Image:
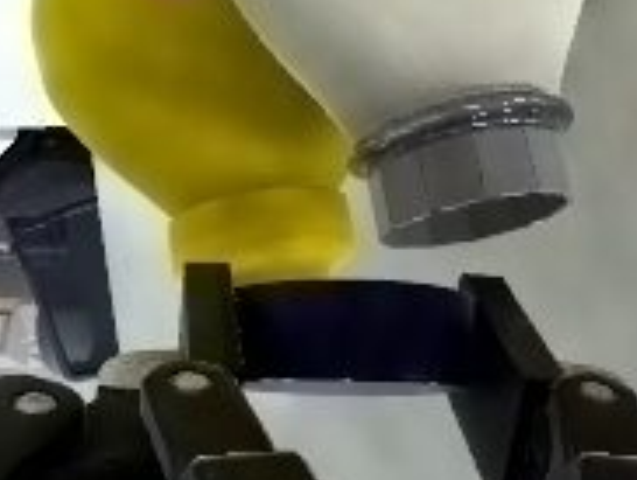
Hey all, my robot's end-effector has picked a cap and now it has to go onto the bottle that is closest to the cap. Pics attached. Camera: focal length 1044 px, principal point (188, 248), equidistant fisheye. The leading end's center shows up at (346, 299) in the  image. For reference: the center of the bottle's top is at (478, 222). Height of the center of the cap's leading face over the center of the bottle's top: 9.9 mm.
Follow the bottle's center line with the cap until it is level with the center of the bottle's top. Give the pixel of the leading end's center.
(335, 239)

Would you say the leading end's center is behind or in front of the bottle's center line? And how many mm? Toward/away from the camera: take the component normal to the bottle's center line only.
Unclear from this view: probably between 17.0 mm in front and 5.0 mm in front. I'd look again from closer, or from another side.

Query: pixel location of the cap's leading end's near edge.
(332, 277)

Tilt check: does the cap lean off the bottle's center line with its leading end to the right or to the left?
Right

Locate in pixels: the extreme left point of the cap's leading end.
(223, 299)

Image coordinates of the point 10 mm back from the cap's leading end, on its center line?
(345, 362)
